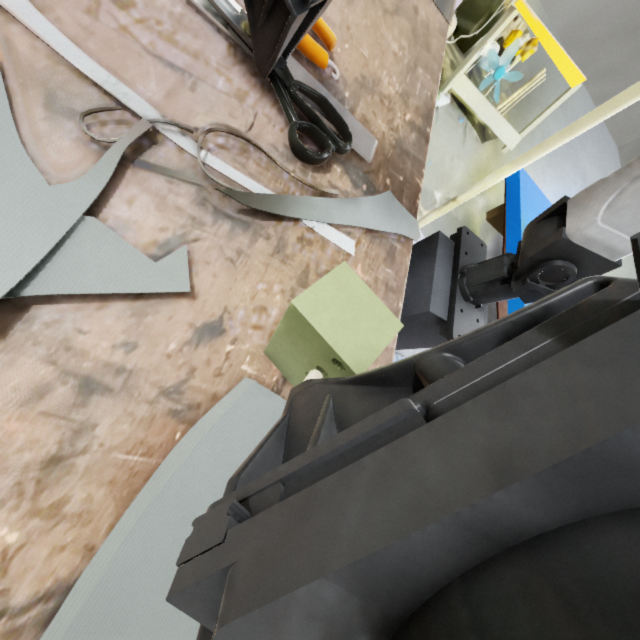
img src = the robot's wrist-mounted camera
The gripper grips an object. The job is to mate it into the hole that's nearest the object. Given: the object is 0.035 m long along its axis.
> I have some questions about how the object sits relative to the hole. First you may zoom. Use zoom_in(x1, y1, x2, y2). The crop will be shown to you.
zoom_in(280, 310, 380, 410)
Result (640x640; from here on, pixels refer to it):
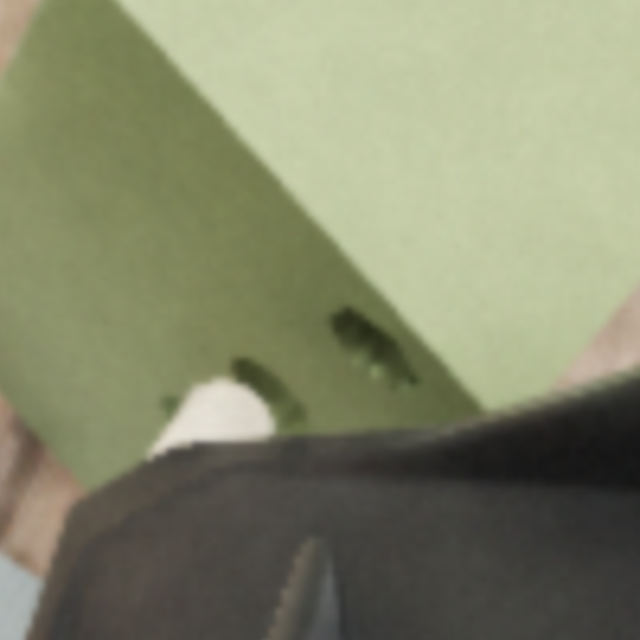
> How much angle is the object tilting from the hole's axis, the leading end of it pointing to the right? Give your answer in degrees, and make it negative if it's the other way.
-9.3
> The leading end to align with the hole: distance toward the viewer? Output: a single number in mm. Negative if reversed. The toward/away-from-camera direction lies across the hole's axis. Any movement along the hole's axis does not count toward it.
+4
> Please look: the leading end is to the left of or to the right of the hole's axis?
left
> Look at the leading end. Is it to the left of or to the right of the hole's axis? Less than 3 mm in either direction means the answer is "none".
none
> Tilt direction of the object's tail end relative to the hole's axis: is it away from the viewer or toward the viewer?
toward
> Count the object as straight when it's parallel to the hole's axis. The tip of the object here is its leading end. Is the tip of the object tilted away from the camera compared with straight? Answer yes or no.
yes
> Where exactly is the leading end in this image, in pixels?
(239, 404)
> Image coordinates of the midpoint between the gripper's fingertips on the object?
(157, 512)
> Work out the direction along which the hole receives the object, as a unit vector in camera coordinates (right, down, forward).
[0.67, -0.58, 0.47]
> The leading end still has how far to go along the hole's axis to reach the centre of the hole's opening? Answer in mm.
1 mm
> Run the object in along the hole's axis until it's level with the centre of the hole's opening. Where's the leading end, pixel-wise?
(248, 394)
